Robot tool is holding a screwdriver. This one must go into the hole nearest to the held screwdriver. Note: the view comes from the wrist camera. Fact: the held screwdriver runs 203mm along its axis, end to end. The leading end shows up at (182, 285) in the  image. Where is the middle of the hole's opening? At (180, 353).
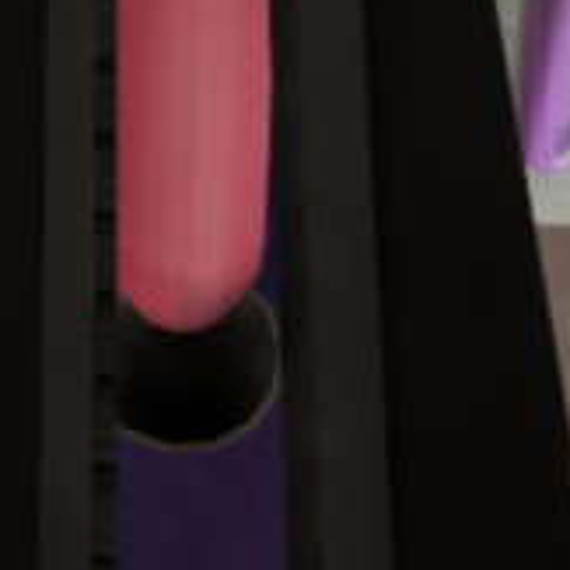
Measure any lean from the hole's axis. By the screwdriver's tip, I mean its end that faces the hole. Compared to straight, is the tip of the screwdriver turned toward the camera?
Yes

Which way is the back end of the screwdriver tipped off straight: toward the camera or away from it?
The back end is tipped away from the camera.

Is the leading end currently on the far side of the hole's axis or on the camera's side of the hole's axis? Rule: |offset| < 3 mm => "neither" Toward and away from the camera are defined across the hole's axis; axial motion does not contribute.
far side

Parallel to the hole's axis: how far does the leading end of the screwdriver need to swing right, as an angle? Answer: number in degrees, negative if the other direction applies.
-2

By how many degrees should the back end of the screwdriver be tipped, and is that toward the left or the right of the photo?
2°, toward the right.

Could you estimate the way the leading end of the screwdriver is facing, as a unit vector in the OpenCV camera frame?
[-0.01, 0.65, 0.76]

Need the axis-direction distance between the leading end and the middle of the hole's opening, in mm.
2.0 mm

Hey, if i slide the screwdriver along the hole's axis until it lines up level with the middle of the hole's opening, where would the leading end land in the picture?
(180, 296)

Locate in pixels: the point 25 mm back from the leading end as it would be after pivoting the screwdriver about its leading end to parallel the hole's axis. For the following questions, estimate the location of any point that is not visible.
(204, 117)

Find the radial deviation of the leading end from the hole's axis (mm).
3.8 mm
